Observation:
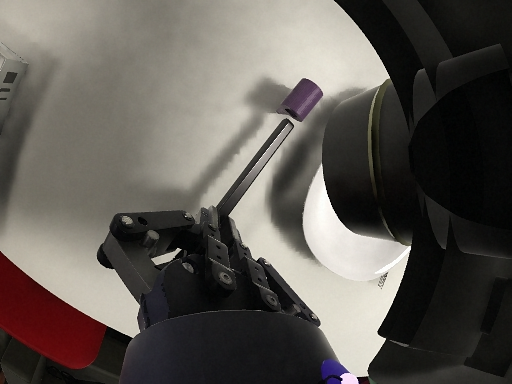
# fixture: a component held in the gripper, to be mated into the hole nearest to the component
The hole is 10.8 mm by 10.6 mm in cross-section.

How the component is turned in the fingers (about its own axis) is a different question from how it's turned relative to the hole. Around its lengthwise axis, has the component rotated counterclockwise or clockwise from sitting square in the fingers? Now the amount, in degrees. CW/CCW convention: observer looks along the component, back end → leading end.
Hard to tell from this view: probably between 49° clockwise and 9° clockwise. I'd look again from closer, or from another side.

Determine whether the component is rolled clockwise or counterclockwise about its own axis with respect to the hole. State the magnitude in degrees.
Unclear from this view: somewhere between 40° clockwise and 1° counterclockwise. I'd look again from closer, or from another side.

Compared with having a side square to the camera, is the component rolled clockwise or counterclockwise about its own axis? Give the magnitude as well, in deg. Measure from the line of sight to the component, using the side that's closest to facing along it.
Can't tell exactly from this view: somewhere between 52° clockwise and 12° clockwise. A closer look or another angle would help.

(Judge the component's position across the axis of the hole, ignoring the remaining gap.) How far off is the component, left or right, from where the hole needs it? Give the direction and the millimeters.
3.6 mm right

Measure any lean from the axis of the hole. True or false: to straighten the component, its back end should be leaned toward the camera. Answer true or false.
false

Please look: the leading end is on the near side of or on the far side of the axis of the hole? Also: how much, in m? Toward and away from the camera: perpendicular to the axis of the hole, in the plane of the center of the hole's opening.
Unclear from this view: probably between 0.0020 m to the far side and 0.0160 m to the far side. A closer look or another angle would help.
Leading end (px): [290, 121]
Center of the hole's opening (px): [291, 113]
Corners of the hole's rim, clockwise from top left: [284, 108], [288, 108], [298, 117], [293, 117]
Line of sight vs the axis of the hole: 76°
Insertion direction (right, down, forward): [0.62, -0.78, -0.12]
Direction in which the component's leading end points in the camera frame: [0.61, -0.79, -0.06]
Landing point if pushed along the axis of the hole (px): [293, 117]
